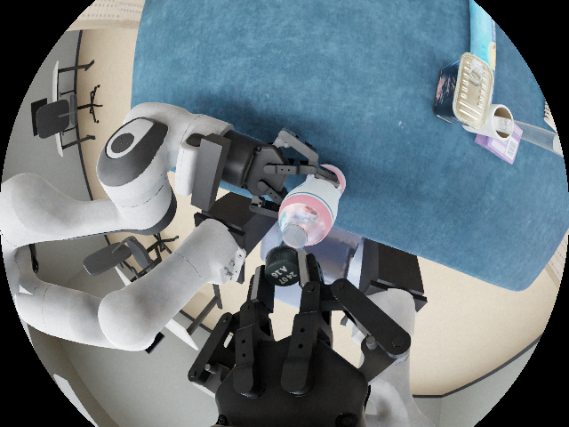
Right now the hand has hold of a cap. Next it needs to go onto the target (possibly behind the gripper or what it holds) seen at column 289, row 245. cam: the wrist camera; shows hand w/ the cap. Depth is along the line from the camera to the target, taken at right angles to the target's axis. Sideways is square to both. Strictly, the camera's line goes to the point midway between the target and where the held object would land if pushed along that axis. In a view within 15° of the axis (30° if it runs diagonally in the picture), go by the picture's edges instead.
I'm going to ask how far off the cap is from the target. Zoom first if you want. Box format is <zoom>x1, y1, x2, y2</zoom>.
<zoom>240, 210, 340, 310</zoom>
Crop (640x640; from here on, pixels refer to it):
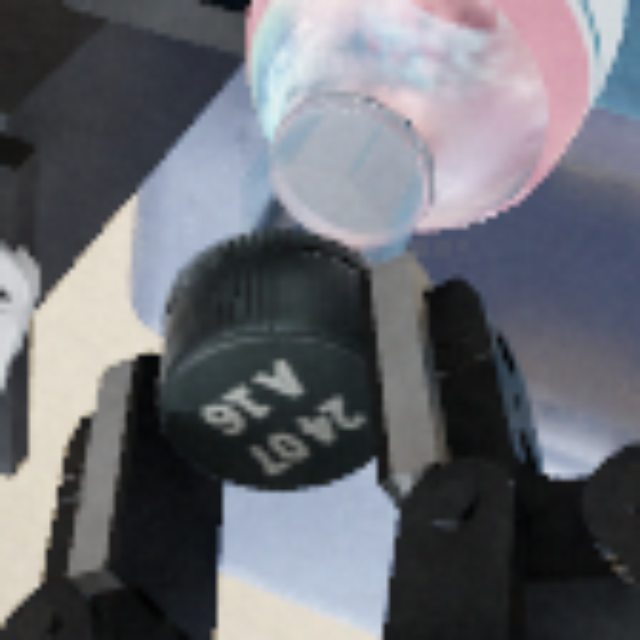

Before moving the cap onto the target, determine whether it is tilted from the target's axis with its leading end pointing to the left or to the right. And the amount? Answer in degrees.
Left, 20°

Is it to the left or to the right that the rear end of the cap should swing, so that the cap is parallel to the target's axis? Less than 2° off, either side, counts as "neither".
Left

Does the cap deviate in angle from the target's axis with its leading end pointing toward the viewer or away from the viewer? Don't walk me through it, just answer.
Away

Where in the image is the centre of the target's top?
[314, 229]

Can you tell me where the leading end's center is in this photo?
[279, 319]

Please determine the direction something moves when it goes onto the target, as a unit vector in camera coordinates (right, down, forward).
[0.37, -0.45, 0.81]

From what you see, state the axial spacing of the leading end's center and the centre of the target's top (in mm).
19.4 mm

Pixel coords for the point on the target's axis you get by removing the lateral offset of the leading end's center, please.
[263, 312]

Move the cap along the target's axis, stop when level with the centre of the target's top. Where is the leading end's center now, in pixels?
[330, 235]
